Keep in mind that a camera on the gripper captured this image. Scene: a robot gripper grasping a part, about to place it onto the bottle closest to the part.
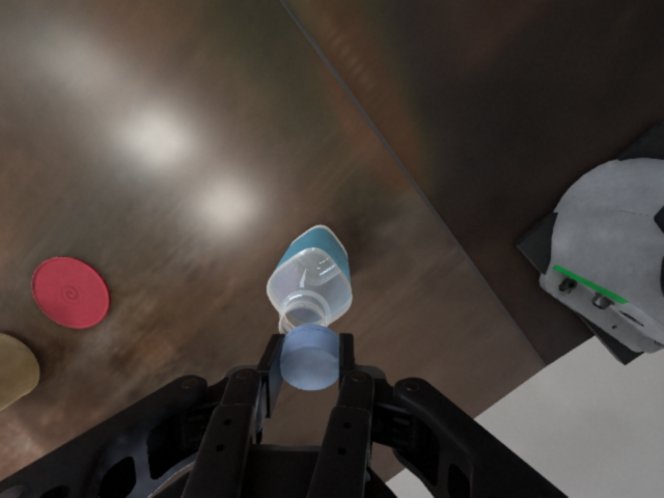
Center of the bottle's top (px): (301, 328)
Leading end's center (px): (312, 346)
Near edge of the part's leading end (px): (317, 323)
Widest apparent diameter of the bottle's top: 47 px
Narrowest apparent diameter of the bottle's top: 42 px
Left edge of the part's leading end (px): (283, 342)
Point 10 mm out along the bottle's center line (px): (299, 337)
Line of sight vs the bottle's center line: 30°
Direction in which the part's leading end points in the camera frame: [0.02, -0.44, 0.90]
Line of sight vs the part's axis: 44°
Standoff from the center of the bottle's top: 14 mm
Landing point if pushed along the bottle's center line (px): (314, 332)
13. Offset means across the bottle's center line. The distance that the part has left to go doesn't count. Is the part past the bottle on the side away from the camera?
Yes
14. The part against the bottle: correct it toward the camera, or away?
toward the camera
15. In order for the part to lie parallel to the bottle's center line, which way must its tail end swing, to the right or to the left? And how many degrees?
Left, 2°
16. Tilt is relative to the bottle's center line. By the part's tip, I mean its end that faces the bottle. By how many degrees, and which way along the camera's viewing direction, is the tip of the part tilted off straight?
11° toward the camera
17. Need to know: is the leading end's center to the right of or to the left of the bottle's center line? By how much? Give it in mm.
Right, 7 mm
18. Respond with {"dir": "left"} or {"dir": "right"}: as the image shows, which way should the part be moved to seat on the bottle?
{"dir": "left"}
